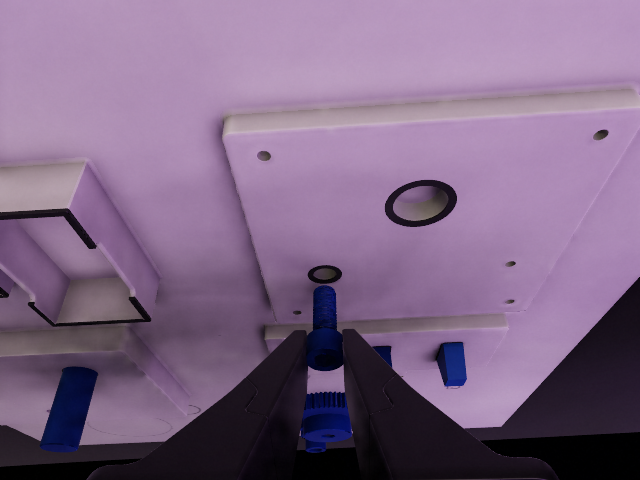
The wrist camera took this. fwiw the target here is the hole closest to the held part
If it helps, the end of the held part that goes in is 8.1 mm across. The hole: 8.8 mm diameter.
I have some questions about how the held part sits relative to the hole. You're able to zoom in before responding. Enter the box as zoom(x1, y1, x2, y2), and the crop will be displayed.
zoom(200, 240, 370, 410)
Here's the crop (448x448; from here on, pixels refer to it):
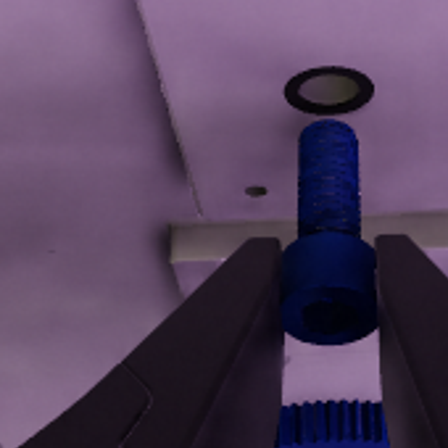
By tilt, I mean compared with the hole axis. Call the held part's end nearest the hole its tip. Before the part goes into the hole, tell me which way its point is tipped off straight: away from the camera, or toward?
Away
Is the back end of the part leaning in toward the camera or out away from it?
toward
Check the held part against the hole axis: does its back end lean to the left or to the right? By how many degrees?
left, 1°
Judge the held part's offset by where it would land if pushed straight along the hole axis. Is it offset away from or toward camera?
Toward
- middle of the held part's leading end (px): (328, 139)
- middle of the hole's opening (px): (329, 91)
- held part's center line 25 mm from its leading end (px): (329, 294)
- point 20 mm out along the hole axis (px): (334, 218)
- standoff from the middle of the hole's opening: 10 mm
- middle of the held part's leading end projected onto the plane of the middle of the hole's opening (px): (326, 78)
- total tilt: 12°
